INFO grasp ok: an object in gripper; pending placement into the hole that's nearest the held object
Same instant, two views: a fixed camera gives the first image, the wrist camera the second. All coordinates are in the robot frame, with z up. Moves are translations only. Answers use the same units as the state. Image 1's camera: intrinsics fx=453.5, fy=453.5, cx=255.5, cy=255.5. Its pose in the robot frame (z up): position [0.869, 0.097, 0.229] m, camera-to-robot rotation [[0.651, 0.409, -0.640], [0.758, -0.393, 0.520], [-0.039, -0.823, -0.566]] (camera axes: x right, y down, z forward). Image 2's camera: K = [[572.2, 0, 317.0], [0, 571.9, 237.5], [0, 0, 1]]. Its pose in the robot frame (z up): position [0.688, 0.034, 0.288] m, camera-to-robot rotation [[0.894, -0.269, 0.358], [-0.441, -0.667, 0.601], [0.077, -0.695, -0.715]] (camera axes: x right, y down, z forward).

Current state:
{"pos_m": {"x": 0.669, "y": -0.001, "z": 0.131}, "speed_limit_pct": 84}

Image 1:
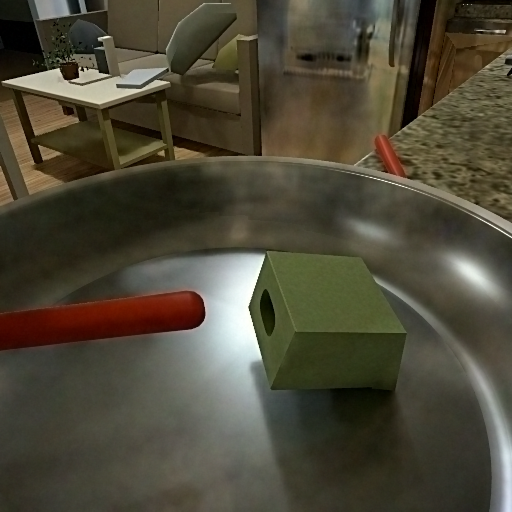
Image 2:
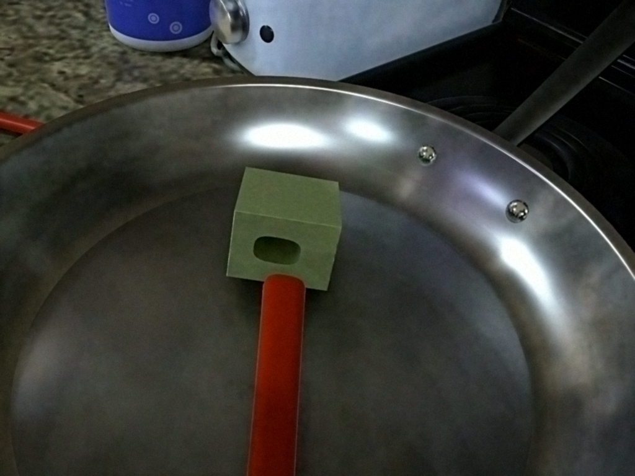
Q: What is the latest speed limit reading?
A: 84%
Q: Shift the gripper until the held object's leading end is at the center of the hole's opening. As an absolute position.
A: {"x": 0.677, "y": 0.024, "z": 0.118}
